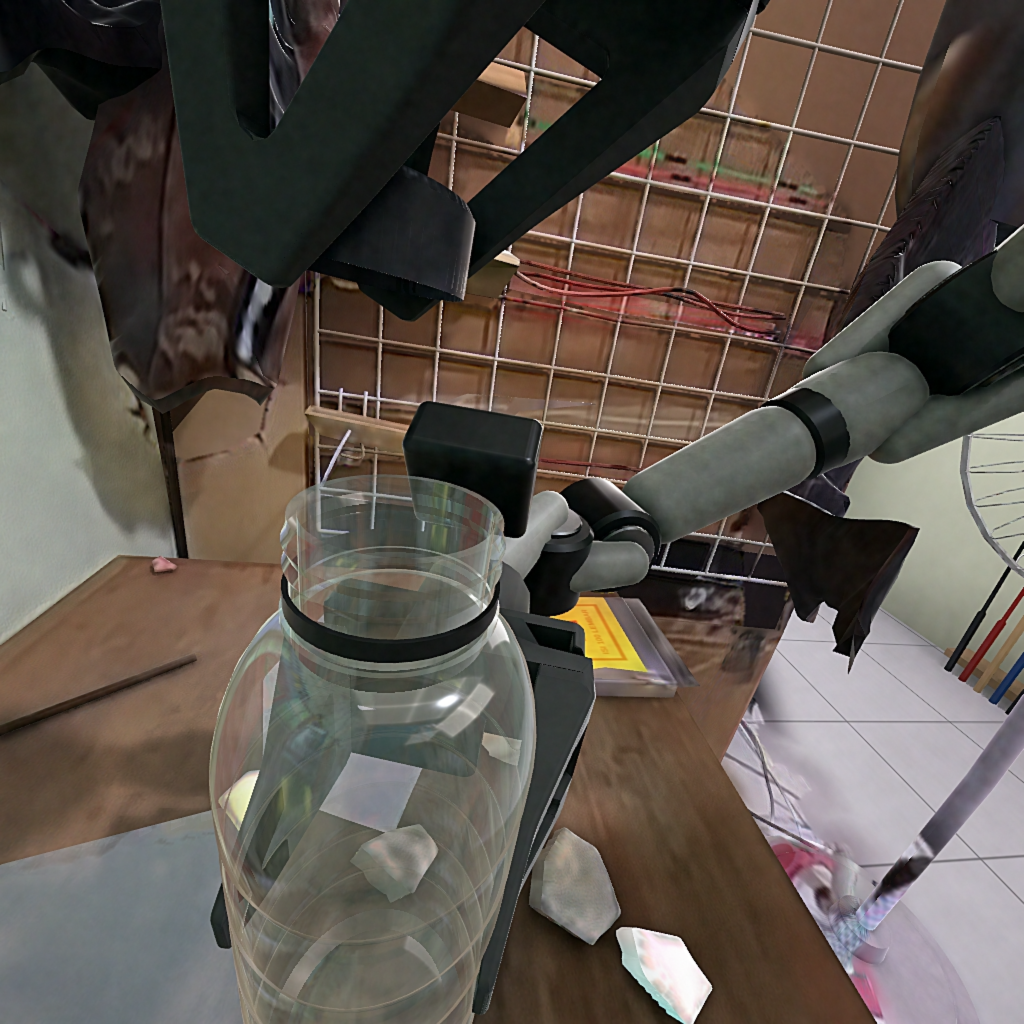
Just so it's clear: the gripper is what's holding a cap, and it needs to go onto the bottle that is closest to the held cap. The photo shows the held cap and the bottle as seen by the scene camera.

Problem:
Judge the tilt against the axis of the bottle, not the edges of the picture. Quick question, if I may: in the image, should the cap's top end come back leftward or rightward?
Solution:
It should come back 4° leftward.
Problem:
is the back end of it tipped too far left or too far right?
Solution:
right
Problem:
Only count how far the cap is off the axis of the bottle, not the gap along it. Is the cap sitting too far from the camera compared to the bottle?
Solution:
Yes
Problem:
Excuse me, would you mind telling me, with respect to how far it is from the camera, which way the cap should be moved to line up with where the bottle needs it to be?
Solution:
Nearer the camera
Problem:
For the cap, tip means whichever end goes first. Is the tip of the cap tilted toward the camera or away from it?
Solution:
toward
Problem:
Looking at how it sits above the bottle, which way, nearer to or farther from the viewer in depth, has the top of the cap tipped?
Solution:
Away from the viewer
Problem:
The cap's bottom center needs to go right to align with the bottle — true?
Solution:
Yes
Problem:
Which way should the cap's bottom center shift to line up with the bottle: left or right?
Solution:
Right
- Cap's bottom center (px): (354, 275)
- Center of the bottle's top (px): (401, 510)
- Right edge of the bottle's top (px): (502, 514)
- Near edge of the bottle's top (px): (406, 563)
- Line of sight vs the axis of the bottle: 66°
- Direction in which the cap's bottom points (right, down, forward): [-0.20, 0.92, 0.32]
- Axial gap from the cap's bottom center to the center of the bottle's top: 0.0362 m
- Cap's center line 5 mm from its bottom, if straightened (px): (355, 243)
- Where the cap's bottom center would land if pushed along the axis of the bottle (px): (350, 470)
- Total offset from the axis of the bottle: 0.0213 m
